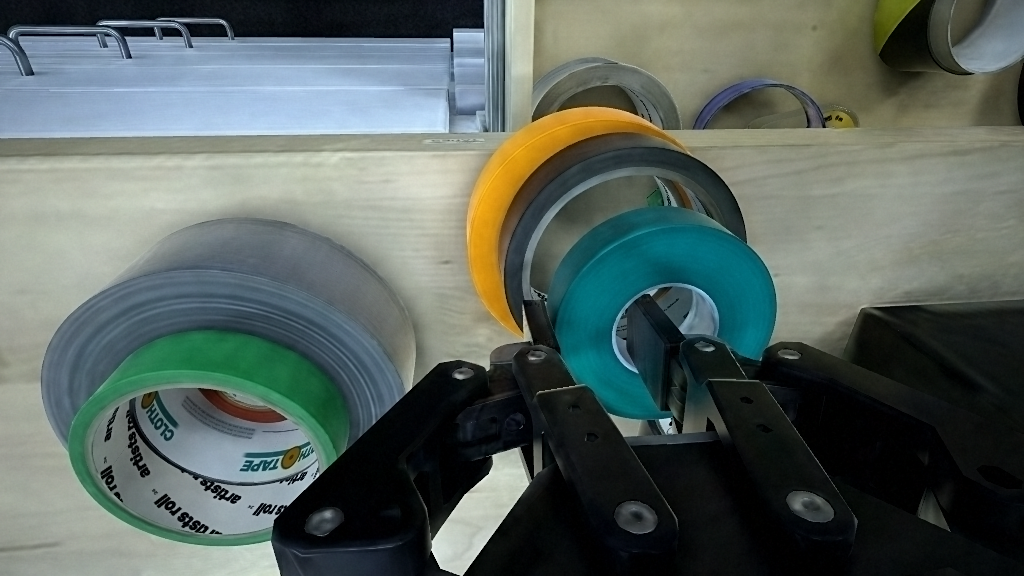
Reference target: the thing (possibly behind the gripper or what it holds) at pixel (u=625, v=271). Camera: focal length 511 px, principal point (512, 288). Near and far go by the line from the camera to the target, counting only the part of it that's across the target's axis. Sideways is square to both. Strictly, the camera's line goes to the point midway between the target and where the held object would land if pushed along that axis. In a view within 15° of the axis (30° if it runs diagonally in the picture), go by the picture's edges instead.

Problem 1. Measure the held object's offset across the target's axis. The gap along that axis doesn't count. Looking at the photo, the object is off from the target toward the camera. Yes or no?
No
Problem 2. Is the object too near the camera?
No
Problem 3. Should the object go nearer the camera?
Yes
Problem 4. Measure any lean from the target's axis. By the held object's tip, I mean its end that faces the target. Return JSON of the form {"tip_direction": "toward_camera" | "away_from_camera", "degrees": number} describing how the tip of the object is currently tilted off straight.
{"tip_direction": "away_from_camera", "degrees": 4}
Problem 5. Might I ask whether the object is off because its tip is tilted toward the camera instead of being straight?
No
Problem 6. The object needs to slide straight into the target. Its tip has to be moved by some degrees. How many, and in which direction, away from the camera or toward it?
4 degrees, toward the camera.
